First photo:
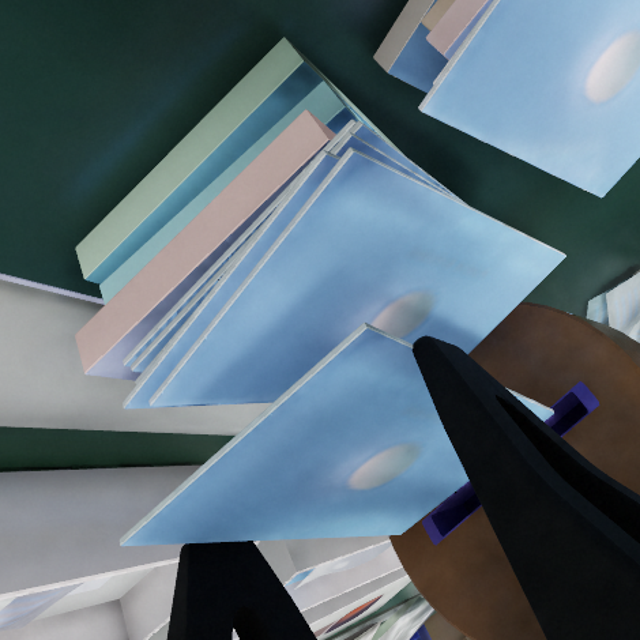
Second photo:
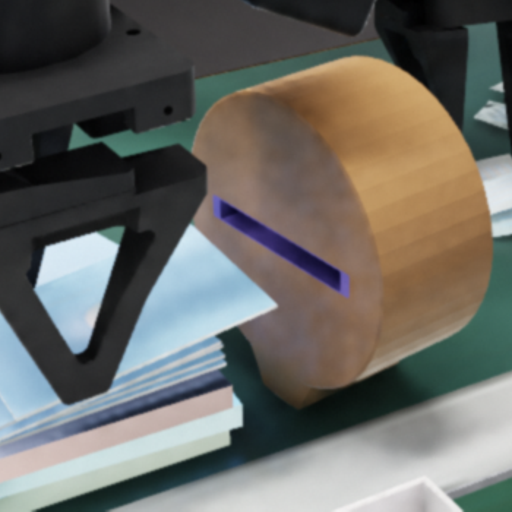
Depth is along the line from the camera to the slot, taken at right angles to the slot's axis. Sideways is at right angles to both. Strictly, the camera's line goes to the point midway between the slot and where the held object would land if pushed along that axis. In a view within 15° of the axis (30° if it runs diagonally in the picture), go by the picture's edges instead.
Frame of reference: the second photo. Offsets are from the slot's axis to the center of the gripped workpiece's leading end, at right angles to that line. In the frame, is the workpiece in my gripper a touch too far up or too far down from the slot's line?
down
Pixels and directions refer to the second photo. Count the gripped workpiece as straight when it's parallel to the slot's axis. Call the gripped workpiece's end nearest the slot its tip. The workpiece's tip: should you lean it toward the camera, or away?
away
